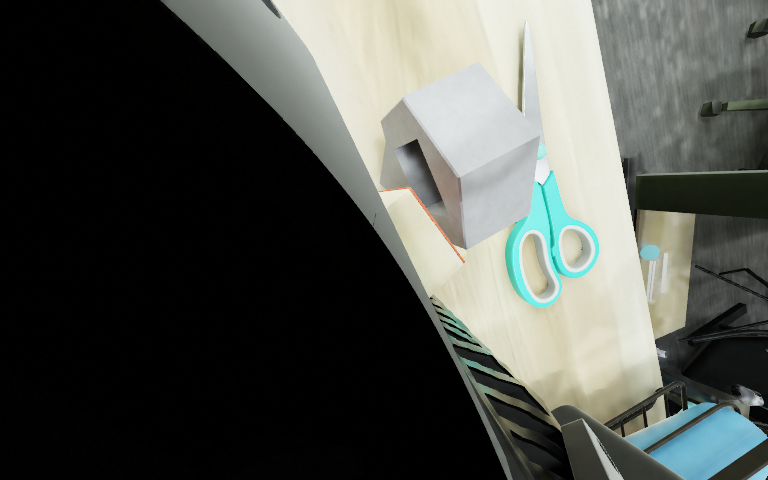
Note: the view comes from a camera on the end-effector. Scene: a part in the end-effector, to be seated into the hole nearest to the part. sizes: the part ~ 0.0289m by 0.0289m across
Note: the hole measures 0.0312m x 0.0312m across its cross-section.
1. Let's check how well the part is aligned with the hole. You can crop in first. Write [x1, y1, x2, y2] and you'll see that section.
[380, 80, 670, 370]
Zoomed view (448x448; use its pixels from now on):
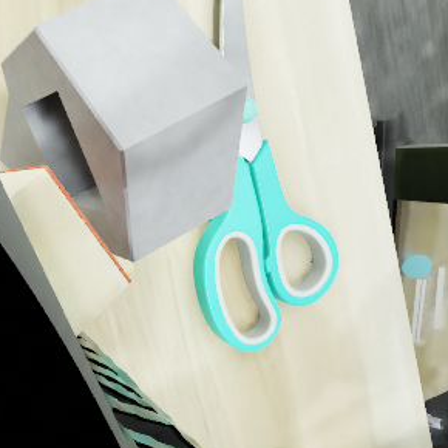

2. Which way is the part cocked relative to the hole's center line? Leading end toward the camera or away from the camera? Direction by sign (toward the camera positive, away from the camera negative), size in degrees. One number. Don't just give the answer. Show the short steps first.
Leading end at (59, 221)
10 mm back along its center line: (25, 252)
If it were straight, that would be at (18, 242)
The difference has a component of 0.5 px toward the camera
At about 0.84 px/mm, that's 0.5 / 0.84 = 0.6 mm
Its back end leans asin(0.6 / 10) = 3° that way, so its leading end points away from the camera
=> -3

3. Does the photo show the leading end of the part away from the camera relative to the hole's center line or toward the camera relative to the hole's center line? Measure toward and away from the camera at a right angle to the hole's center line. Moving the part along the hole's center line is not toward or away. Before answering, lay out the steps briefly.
Leading end at (59, 221), hole at (60, 155)
Gap along the axis ≈ 14.7 mm
Pushed straight in, it lands at (116, 190)
Its miss has a component of 33.6 px toward the camera
Scale that way ≈ 1.47 px/mm
Offset = 33.6 / 1.47 = 22.9 mm
=> Toward

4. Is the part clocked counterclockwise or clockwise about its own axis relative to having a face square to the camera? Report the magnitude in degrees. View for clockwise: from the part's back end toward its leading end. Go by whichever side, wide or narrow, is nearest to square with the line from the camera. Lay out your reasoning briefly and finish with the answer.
Across its leading end, its midline runs from (19, 168) to (95, 269)
Square to the camera, that would run from (13, 172) to (105, 270)
So it's rolled about 20° clockwise
=> Clockwise, 20 deg

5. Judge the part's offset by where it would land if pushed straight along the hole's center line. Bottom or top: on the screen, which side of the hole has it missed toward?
bottom

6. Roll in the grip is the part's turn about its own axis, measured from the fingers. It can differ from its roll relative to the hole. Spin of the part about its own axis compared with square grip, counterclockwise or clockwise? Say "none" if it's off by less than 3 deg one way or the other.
none

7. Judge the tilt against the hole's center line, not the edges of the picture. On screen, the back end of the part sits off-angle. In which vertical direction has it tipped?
Down

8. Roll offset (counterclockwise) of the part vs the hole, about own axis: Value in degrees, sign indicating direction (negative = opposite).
0

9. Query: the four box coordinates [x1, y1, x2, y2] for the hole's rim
[21, 90, 108, 212]

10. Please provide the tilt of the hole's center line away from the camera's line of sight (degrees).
71 deg

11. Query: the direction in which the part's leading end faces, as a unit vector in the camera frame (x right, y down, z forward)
[0.73, -0.66, 0.16]

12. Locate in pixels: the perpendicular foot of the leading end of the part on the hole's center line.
(13, 180)

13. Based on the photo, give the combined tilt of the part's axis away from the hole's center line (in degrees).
14 deg
